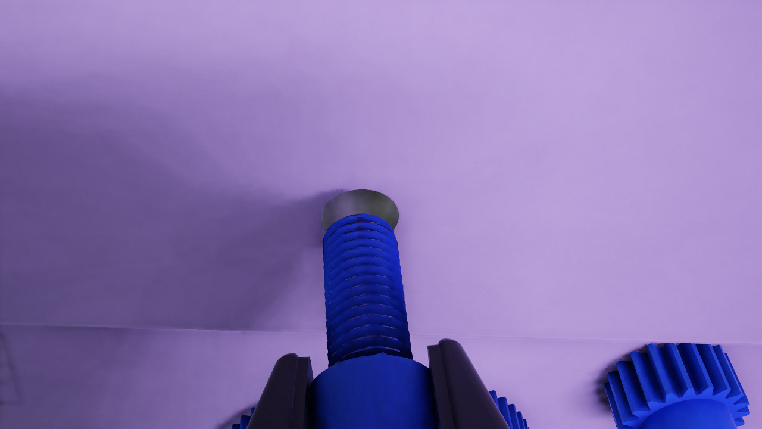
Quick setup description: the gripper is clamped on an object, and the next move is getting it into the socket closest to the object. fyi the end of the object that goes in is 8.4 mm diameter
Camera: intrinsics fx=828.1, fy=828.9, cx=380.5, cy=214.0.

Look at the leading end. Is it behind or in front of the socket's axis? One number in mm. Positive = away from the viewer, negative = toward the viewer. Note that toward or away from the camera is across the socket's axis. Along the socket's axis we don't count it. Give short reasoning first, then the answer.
Leading end at [359, 240], socket at [360, 218]
Gap along the axis ≈ 5.3 mm
Pushed straight in, it lands at [357, 207]
Its miss has a component of 11.5 px toward the viewer
Scale that way ≈ 6.07 px/mm
Offset = 11.5 / 6.07 = 1.9 mm
So: -1.9
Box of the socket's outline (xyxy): [321, 190, 398, 244]
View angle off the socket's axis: 45°
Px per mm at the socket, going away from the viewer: 6.0
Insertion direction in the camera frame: [-0.08, -0.70, 0.71]
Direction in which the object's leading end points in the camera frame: [-0.08, -0.69, 0.72]
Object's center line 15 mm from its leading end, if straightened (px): [368, 350]
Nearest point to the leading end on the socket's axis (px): [362, 251]
